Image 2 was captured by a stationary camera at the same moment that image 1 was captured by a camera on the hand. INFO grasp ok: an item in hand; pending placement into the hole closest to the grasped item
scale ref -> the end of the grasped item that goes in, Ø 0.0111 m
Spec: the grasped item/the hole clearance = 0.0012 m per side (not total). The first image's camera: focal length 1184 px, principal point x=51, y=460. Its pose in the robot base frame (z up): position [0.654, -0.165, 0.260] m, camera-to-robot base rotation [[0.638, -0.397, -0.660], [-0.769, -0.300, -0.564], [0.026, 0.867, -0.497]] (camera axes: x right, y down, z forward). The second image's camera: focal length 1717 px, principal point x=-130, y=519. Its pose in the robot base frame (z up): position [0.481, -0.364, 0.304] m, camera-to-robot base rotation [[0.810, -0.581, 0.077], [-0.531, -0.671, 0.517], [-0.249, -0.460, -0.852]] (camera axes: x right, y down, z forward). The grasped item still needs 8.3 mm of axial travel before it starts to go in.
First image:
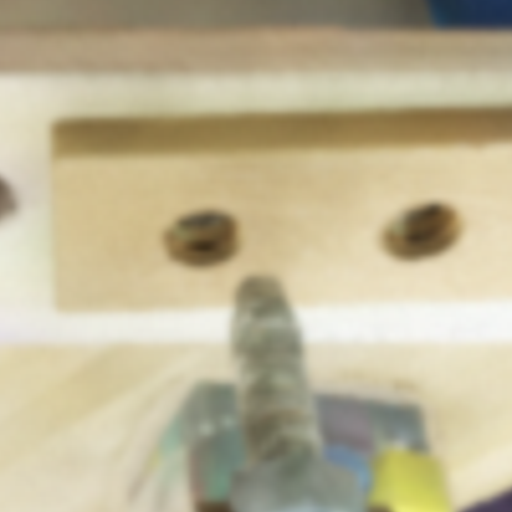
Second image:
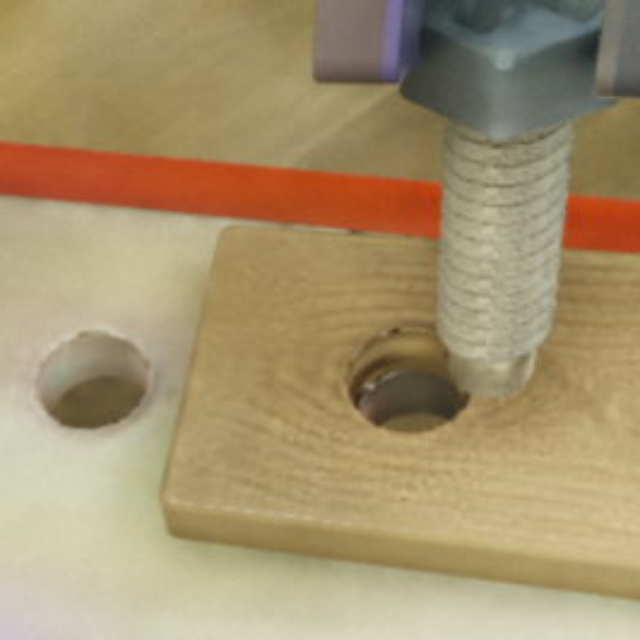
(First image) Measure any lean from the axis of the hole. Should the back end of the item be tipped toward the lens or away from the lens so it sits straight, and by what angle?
Away from the lens, 8°
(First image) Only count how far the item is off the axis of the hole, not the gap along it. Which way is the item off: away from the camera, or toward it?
away
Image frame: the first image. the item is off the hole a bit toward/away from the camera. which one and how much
away, 4.7 mm
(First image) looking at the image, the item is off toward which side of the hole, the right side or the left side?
the right side
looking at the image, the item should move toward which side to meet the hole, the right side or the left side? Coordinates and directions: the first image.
the left side
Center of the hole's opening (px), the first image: x=204, y=241
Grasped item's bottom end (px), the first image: x=259, y=290
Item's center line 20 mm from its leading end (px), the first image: x=272, y=380
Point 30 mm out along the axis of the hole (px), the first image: x=221, y=391
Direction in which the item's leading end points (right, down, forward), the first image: [0.01, -0.79, 0.61]
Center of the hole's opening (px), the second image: x=409, y=379
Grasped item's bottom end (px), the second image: x=490, y=371
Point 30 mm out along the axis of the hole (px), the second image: x=415, y=218
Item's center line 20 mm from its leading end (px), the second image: x=499, y=238
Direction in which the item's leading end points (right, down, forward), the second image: [0.24, 0.58, 0.78]
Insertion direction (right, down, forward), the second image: [0.25, 0.46, 0.85]
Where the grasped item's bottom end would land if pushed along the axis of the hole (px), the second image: x=486, y=411
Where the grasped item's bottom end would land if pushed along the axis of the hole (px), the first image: x=253, y=251
